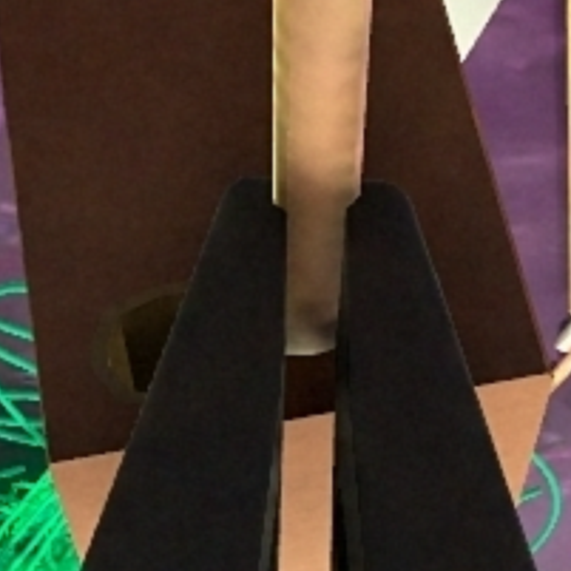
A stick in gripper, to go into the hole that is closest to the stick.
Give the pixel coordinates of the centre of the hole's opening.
[181, 342]
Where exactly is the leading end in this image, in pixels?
[312, 335]
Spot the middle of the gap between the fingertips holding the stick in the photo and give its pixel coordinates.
[314, 234]
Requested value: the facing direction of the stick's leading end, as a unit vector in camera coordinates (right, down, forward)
[-0.05, 0.50, 0.87]
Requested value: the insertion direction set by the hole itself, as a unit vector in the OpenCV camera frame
[-0.03, 0.51, 0.86]
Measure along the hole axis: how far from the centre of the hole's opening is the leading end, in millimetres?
3.7 mm
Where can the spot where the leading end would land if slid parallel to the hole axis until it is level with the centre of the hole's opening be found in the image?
[312, 360]
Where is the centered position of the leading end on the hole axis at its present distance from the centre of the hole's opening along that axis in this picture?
[177, 316]
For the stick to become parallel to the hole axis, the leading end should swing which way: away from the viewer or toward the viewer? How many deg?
1° toward
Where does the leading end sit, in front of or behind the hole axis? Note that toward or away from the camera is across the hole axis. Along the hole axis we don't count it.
In front
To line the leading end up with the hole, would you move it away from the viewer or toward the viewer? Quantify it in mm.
2.1 mm away
